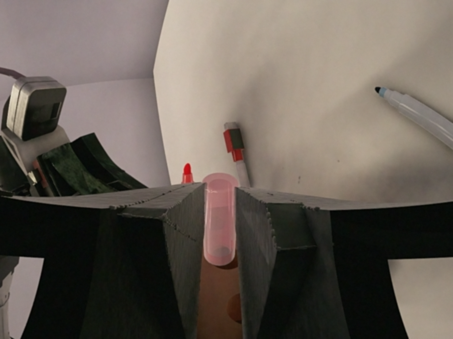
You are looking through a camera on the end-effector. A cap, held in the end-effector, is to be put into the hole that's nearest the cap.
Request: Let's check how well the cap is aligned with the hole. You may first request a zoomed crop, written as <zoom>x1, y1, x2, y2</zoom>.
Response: <zoom>130, 130, 280, 280</zoom>
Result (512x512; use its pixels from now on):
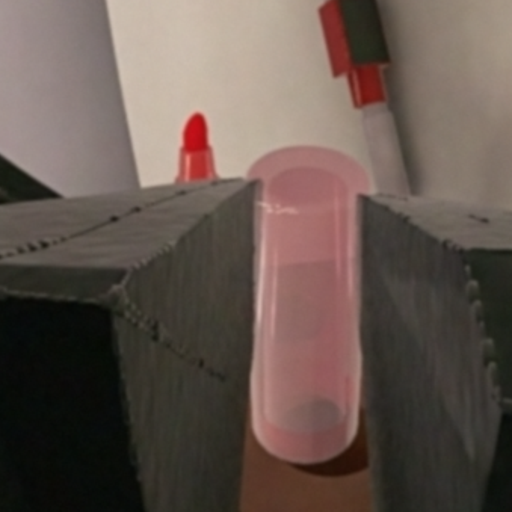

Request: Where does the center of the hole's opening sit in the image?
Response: (329, 436)

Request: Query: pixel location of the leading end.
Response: (305, 422)

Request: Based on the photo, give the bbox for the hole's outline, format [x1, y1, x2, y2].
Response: [273, 399, 386, 477]

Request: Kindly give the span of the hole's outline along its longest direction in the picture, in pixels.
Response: 113 px

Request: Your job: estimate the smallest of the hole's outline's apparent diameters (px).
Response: 77 px

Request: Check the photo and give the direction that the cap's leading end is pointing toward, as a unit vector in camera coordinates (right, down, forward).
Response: [-0.03, 0.88, 0.48]

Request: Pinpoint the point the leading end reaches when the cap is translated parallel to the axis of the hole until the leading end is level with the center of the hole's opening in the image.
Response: (304, 436)

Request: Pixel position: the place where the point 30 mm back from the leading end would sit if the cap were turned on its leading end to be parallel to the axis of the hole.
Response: (308, 224)

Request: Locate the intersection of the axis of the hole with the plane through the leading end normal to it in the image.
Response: (330, 422)

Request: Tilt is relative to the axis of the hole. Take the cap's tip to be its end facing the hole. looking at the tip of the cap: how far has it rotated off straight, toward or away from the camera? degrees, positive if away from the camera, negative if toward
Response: +7°

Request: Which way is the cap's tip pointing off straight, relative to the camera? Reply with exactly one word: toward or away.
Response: away

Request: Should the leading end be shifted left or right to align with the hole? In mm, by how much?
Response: right, 3.4 mm

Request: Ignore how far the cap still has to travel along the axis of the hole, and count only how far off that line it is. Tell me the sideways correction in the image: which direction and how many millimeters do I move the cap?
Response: Right, 3.4 mm

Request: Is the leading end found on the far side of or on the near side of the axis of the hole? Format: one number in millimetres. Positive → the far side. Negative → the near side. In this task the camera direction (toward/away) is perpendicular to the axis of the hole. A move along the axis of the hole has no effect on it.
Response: -0.2
